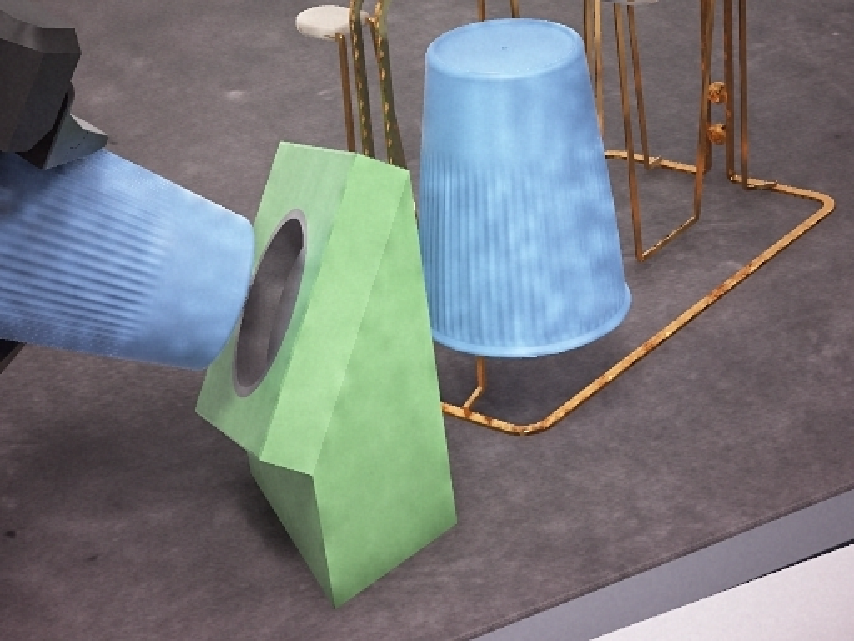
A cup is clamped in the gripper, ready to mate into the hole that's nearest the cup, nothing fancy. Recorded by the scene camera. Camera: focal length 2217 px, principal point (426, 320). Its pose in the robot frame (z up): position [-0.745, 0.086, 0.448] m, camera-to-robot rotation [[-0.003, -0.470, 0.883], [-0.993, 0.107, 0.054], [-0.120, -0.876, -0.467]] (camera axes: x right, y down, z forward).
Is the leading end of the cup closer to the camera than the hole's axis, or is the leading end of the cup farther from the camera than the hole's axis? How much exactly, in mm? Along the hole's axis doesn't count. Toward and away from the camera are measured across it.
Unclear from this view: probably between 1.0 mm farther and 12.0 mm farther. I'd look again from closer, or from another side.
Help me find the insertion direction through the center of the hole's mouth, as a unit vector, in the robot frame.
[0.15, -0.85, -0.50]
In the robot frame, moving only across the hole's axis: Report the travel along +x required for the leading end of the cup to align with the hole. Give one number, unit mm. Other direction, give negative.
-4.7
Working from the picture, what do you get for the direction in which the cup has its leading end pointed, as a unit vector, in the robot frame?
[0.20, -0.82, -0.53]
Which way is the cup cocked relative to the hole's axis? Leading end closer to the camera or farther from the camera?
Farther
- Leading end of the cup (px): (222, 294)
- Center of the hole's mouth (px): (268, 302)
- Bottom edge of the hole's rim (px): (242, 387)
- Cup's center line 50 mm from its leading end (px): (91, 253)
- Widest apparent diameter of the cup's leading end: 159 px
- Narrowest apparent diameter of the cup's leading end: 47 px
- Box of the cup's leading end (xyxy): [190, 218, 256, 371]
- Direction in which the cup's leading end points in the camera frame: [0.88, 0.29, 0.38]
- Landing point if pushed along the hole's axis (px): (262, 306)
